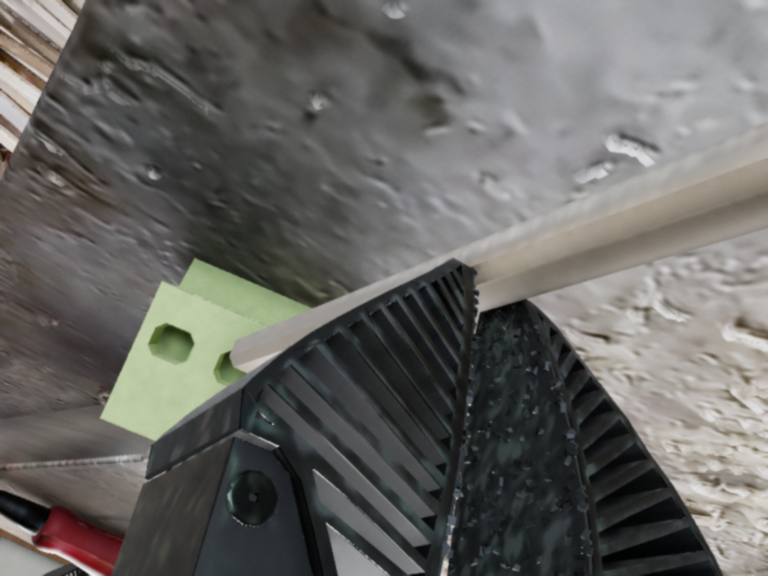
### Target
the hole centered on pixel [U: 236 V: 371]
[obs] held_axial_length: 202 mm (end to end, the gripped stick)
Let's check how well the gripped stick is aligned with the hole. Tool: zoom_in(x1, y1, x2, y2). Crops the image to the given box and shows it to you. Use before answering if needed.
zoom_in(170, 270, 330, 430)
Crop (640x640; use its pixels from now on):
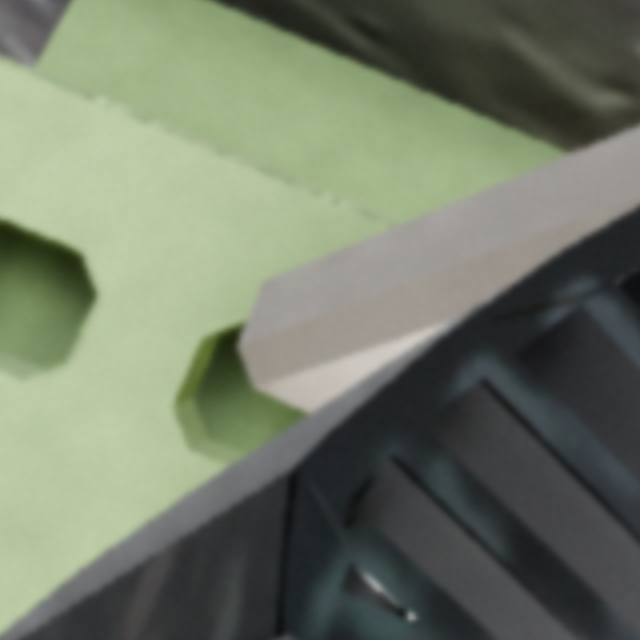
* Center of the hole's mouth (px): (264, 404)
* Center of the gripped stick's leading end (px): (321, 346)
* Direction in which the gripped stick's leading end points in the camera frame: [-0.50, 0.20, 0.85]
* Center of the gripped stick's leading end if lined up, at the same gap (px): (241, 418)
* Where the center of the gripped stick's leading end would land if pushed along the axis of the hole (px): (338, 339)
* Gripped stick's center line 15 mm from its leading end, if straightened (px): (306, 353)
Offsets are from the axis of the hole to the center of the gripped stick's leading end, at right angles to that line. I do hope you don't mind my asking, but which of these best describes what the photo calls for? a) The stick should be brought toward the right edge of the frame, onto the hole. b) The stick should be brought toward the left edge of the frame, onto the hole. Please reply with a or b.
b
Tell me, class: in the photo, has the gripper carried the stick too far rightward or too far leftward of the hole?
It has carried it too far rightward.
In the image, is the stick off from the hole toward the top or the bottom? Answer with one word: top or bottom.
top
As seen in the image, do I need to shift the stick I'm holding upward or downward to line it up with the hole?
downward
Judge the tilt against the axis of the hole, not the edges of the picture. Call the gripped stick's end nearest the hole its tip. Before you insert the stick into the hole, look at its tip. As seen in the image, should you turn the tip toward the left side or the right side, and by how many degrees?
The right side, 24 degrees
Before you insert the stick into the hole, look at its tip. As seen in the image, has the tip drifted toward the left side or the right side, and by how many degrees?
The left side, 24 degrees
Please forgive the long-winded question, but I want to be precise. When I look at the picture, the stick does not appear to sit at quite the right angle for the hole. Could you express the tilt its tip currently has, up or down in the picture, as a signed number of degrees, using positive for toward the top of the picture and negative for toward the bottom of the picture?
-9°
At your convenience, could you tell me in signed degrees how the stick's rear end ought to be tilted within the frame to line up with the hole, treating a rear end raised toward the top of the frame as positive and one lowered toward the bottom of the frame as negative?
-9°
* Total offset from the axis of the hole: 0.7 cm
